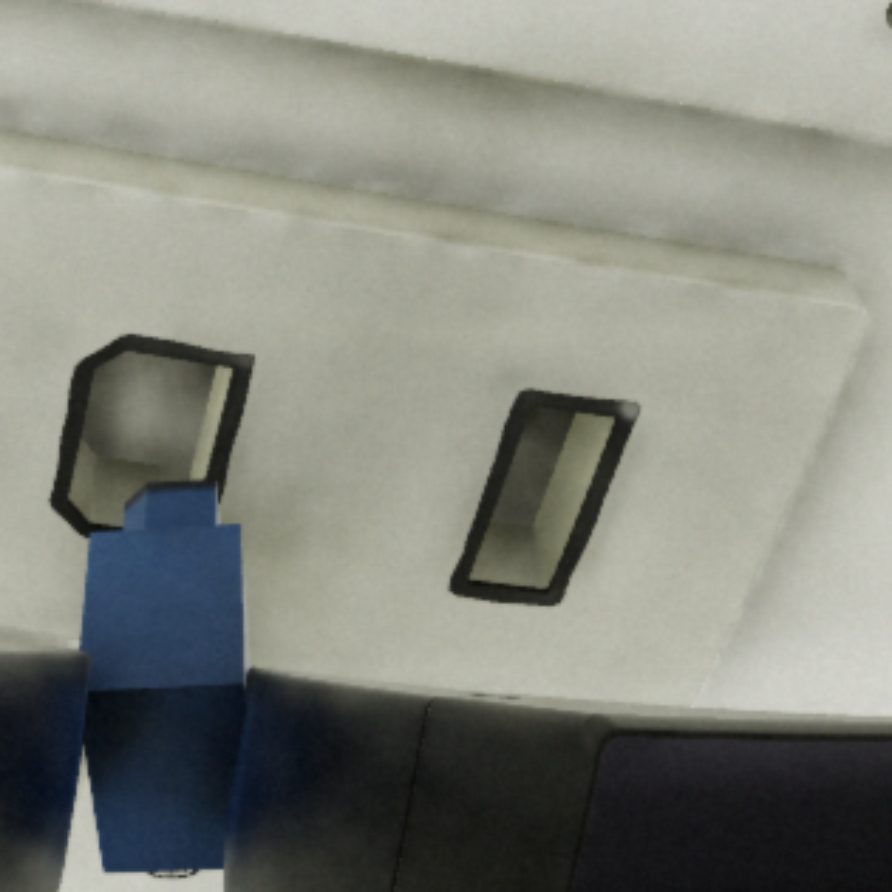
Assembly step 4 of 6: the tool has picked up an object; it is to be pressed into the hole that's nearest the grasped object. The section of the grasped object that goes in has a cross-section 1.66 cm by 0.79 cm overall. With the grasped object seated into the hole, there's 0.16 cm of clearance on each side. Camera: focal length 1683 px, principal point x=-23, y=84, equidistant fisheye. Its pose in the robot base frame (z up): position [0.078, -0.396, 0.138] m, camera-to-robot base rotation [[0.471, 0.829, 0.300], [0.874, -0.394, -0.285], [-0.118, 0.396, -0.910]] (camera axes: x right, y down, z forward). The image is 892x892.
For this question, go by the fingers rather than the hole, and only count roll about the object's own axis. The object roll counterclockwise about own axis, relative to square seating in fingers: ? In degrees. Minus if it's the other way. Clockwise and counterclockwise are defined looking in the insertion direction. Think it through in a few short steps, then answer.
Across its leading end, its midline runs from x=131, y=558 to x=222, y=553
Square in the fingers, that would run from x=131, y=552 to x=222, y=559
So it's rolled about 10° counterclockwise
Answer: 10

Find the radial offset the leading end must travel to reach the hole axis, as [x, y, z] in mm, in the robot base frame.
[-6.4, -0.3, 0.0]

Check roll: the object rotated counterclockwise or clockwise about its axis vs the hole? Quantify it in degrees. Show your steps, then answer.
Across its leading end, its midline runs from x=131, y=558 to x=222, y=553
Matched to the hole, that would run from x=131, y=549 to x=221, y=562
So it's rolled about 16° counterclockwise
Answer: 16° counterclockwise

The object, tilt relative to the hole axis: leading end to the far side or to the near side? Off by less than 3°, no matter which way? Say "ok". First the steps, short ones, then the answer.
If it were straight, the object would be seen about 39° from end-on
It's seen about 41° from end-on
Its back end leans 41 - 39 = 2° to the far side, so its leading end points to the near side
Answer: ok

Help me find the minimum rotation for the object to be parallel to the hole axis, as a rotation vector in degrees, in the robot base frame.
[0, -1, 0]

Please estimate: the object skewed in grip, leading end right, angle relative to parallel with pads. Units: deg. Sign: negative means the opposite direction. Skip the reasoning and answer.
-2

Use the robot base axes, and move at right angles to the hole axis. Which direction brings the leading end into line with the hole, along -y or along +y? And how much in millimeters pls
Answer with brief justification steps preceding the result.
Move right ≈ -3.1 mm, along [0.45, 0.89, 0.00]
Move to the far side ≈ -5.5 mm, along [0.89, -0.45, 0.00]
y: -3.1 × 0.89 + -5.5 × -0.45 = -0.3 mm
Answer: 0.3 mm -y

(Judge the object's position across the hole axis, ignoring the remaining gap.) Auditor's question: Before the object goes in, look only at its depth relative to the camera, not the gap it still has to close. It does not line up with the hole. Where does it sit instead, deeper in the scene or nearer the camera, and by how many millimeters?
Deeper in the scene, 5.5 mm

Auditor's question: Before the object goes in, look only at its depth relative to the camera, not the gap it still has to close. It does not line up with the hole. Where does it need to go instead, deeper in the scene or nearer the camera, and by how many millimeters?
Nearer the camera, 5.5 mm

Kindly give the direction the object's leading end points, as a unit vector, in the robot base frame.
[-0.02, 0.00, -1.00]
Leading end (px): x=176, y=555
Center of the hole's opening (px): x=145, y=448
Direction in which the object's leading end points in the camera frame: [0.11, -0.42, 0.90]
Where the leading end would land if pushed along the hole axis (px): x=178, y=499
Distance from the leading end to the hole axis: 6.4 mm
